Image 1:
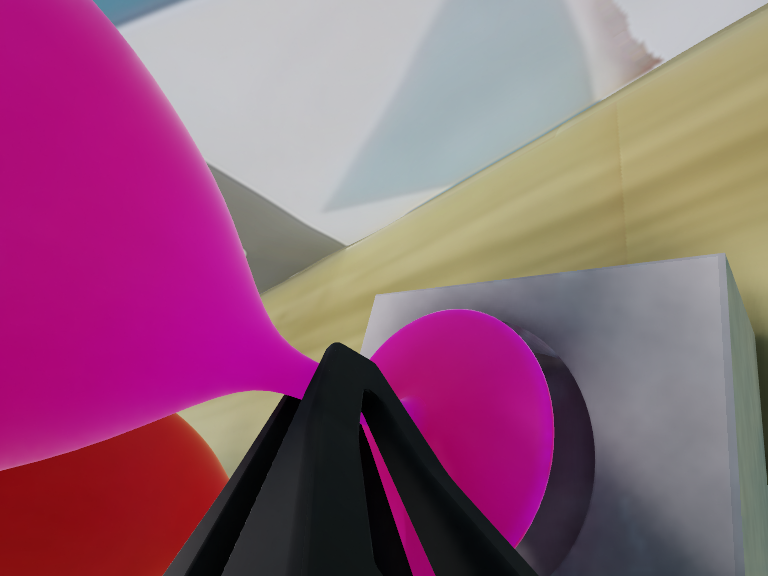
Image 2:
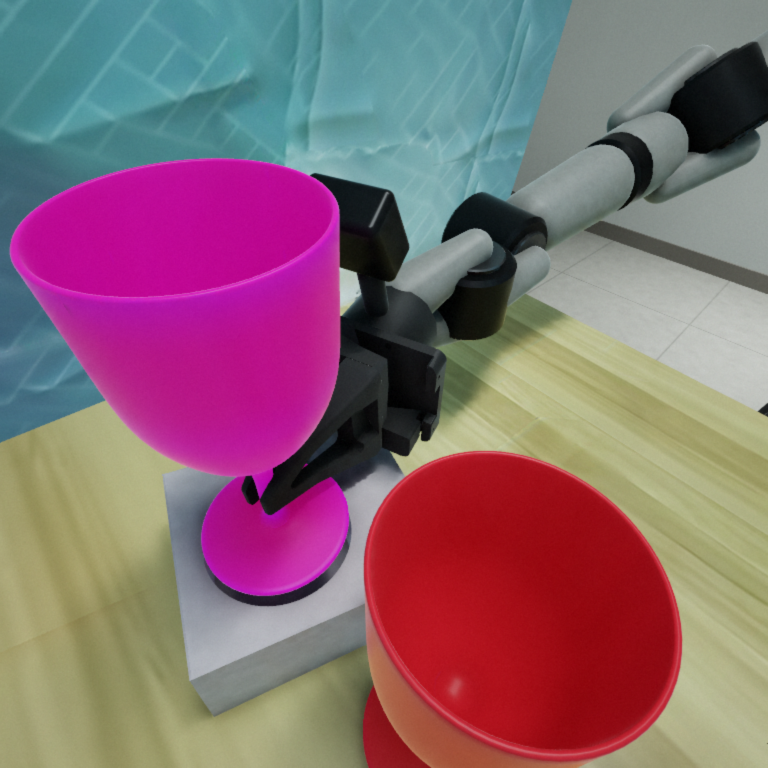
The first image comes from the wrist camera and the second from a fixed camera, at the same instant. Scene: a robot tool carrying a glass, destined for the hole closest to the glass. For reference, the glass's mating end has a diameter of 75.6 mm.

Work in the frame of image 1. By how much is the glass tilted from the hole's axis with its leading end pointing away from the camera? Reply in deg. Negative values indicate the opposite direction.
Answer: -3

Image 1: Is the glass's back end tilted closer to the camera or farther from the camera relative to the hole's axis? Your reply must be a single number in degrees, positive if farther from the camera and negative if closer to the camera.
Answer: 3
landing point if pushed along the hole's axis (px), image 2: (279, 534)
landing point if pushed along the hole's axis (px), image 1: (450, 440)
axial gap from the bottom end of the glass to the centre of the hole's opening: 12.2 mm
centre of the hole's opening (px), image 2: (278, 532)

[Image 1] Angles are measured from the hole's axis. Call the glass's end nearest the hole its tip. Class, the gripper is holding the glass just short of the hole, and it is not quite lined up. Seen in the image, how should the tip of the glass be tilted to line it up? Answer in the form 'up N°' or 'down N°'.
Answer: up 3°

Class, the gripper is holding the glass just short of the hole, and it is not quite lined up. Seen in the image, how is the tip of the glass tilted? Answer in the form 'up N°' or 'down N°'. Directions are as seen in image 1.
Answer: down 3°
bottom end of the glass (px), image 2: (277, 522)
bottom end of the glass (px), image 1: (425, 431)

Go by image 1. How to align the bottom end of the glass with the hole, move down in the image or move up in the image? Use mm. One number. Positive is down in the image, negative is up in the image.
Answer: 0.0
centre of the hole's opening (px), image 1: (454, 441)

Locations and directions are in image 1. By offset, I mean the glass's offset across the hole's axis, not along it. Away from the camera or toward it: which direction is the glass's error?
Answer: Away from the camera.
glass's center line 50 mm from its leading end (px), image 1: (280, 368)
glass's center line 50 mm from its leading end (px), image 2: (261, 467)
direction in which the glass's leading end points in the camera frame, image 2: [-0.02, 0.71, 0.70]
